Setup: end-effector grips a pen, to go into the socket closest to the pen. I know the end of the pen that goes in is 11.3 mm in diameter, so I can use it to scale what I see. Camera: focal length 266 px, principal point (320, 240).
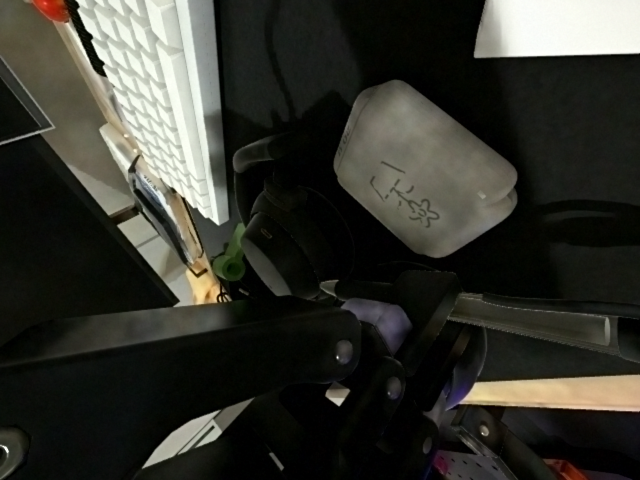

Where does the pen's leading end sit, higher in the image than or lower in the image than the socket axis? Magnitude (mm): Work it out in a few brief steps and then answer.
Leading end at (322, 285), socket at (234, 269)
Gap along the axis ≈ 155.0 mm
Pushed straight in, it lands at (235, 263)
Its miss has a component of 6.3 px toward the top of the picture
Scale that way ≈ 0.98 px/mm
Offset = 6.3 / 0.98 = 6.4 mm
Answer: 6.4 mm higher
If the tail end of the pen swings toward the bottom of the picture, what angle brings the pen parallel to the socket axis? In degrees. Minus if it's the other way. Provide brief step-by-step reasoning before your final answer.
Leading end at (322, 285)
50 mm back along its center line: (393, 297)
If it were straight, that would be at (392, 303)
The difference has a component of 6.2 px toward the top of the picture
At about 2.42 px/mm, that's 6.2 / 2.42 = 2.6 mm
Its tail end leans asin(2.6 / 50) = 3° that way, so its leading end points toward the bottom of the picture
Answer: 3
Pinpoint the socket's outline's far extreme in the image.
(240, 271)
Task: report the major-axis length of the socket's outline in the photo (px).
15
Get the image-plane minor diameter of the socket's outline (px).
14
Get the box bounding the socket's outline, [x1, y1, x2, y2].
[226, 262, 241, 276]
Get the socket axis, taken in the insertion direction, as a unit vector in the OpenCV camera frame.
[-0.58, -0.01, 0.82]
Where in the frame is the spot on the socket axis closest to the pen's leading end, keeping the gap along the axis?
(320, 296)
